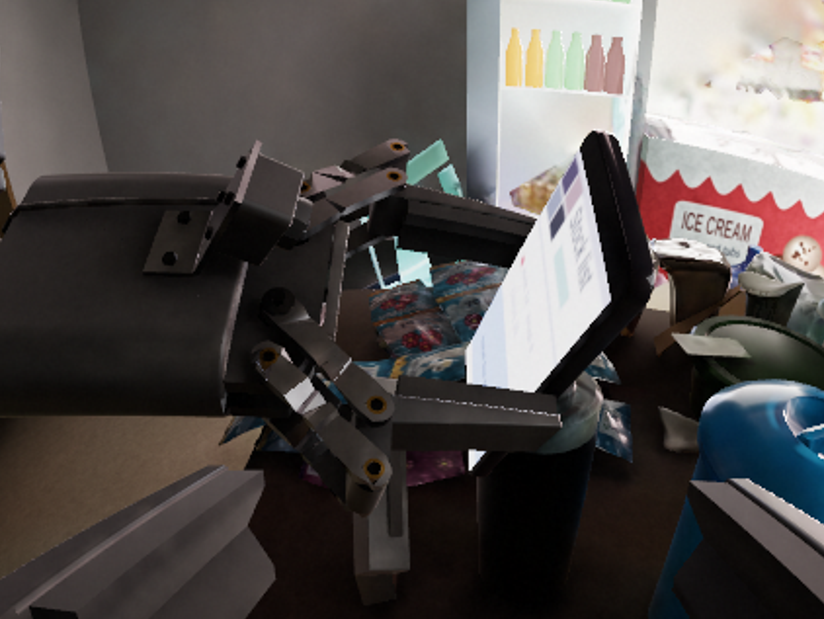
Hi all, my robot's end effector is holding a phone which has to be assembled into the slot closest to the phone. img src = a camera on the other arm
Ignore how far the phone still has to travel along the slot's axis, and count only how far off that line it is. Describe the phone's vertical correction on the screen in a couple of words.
Move it down
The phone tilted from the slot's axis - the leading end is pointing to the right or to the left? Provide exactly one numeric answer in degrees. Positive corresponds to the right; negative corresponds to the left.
8
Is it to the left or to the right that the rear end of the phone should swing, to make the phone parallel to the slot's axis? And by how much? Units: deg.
8 degrees right
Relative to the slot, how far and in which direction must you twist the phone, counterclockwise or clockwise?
Twist it 3° counterclockwise.
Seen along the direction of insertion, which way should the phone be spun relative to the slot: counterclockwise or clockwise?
It should be spun counterclockwise.
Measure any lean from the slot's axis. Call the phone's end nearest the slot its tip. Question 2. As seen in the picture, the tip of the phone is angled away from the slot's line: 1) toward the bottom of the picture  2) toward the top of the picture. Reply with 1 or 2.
1
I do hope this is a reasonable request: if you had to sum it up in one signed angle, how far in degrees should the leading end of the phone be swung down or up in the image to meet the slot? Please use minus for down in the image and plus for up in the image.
+5°
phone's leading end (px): (473, 414)
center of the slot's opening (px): (394, 481)
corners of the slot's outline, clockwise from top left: (385, 426), (400, 427), (403, 537), (387, 537)
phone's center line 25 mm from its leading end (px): (487, 391)
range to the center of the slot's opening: 37.1 cm
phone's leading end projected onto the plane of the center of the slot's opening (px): (411, 463)
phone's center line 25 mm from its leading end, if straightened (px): (494, 396)
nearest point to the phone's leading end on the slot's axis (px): (451, 435)
